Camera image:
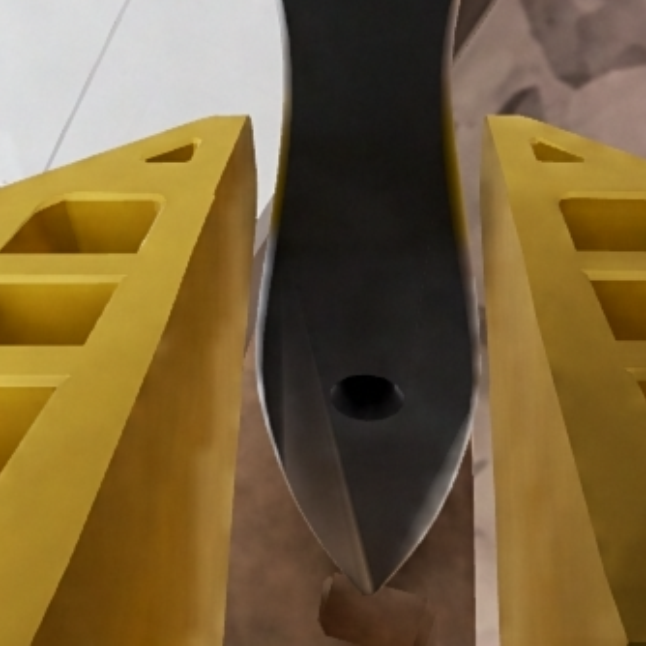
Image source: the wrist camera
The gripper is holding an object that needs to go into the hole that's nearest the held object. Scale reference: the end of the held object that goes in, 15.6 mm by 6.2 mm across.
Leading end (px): (368, 579)
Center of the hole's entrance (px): (378, 616)
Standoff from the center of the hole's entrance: 1.5 mm
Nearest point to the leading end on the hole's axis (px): (380, 609)
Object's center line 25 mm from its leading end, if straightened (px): (403, 460)
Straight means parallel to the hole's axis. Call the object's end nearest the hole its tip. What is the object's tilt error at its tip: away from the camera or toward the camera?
The tip is off by 14° away from the camera.
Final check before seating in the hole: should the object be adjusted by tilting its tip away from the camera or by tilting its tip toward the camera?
It should be adjusted by tilting its tip 14° toward the camera.
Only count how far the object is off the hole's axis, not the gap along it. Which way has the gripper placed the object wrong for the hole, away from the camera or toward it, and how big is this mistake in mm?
Away from the camera, 3.4 mm.
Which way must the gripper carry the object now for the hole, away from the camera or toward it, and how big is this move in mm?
Toward the camera, 3.4 mm.
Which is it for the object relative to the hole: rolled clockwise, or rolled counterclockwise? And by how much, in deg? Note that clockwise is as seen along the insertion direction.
Counterclockwise, 4°
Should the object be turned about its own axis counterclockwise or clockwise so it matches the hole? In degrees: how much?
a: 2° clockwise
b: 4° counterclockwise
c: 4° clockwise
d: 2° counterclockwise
c
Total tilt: 17°
